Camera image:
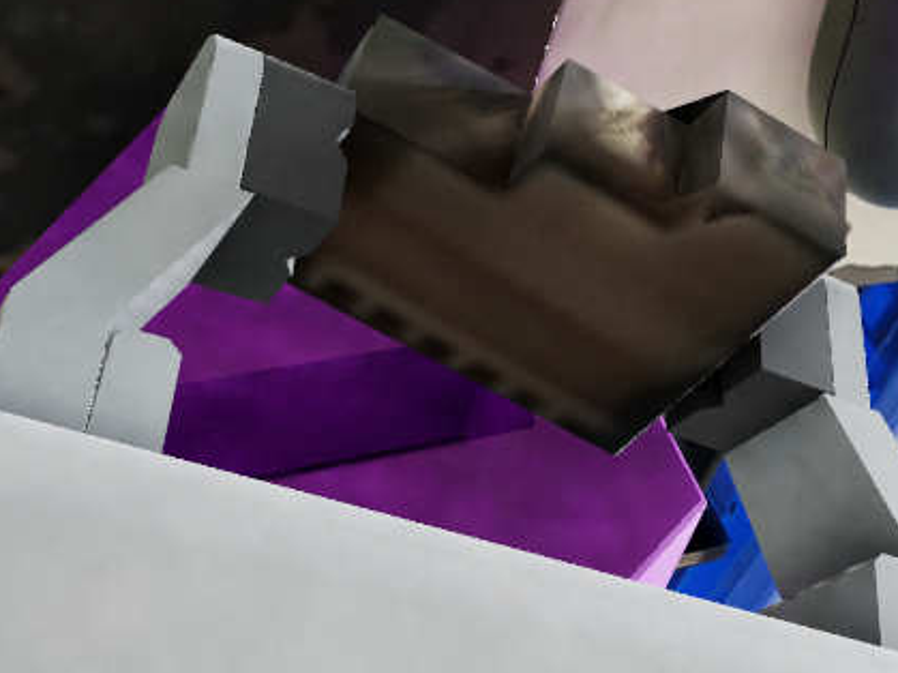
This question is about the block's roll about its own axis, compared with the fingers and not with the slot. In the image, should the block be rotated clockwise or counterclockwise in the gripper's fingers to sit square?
counterclockwise
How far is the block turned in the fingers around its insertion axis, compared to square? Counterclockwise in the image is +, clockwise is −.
-13°
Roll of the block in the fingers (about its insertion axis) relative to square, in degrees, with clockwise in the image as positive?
13°
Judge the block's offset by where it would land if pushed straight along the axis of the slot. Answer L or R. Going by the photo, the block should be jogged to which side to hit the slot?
L
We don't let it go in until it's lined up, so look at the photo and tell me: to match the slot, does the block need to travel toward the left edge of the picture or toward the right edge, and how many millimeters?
Toward the left edge, 10.4 mm
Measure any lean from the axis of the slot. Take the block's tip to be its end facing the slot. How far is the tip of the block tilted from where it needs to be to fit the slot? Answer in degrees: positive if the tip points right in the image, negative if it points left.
-19°
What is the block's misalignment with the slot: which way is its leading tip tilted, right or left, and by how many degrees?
Left, 19 degrees
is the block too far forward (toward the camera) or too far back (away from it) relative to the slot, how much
too far forward, 6.3 mm
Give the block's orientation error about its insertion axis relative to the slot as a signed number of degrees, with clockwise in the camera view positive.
32°
